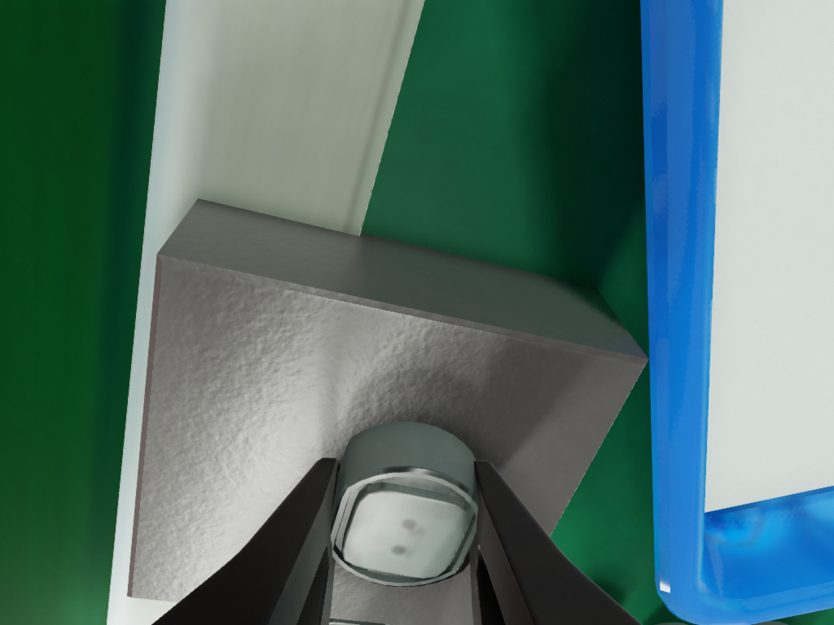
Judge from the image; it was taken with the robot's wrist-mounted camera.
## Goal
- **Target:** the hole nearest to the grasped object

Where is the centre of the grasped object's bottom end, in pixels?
(404, 477)
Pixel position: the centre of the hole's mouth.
(411, 534)
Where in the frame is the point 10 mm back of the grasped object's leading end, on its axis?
(403, 519)
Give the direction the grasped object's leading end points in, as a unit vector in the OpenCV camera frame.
[-0.01, -0.48, 0.88]
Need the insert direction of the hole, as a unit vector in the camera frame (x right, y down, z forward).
[-0.08, -0.49, 0.87]
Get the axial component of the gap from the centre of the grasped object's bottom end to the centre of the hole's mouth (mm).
0.7
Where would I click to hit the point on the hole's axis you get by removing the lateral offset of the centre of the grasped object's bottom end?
(411, 537)
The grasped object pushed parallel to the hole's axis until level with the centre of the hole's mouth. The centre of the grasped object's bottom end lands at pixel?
(404, 474)
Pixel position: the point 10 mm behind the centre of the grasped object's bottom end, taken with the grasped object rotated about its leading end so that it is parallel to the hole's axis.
(407, 519)
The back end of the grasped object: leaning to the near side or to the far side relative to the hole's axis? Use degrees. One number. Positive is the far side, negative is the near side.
-1
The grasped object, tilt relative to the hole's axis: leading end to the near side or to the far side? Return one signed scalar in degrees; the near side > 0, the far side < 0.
-1
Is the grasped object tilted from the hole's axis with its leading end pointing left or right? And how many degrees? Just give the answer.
4 deg right
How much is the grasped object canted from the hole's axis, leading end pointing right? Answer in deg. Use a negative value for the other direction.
4
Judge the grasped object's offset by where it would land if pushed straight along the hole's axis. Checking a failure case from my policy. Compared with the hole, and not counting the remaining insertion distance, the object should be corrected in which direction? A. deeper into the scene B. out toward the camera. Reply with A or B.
A
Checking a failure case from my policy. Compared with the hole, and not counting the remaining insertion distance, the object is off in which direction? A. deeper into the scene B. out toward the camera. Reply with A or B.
B
